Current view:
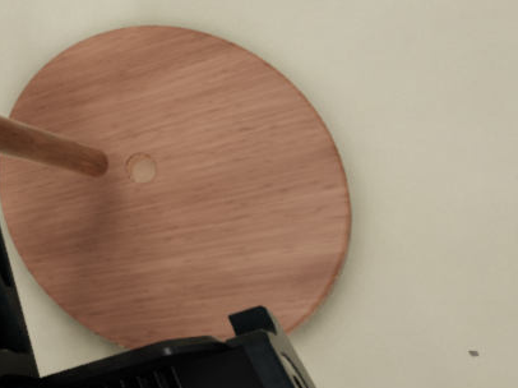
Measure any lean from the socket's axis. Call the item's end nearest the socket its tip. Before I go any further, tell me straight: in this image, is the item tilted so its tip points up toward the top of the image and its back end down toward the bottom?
Yes
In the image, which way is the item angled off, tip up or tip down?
Tip up
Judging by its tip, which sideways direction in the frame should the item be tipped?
Left
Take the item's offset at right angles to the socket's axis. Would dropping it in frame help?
No
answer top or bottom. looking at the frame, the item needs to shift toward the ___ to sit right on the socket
top
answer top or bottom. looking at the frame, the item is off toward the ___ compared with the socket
bottom
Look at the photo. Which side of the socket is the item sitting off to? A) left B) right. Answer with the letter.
A
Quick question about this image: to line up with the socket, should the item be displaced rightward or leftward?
It should be displaced rightward.
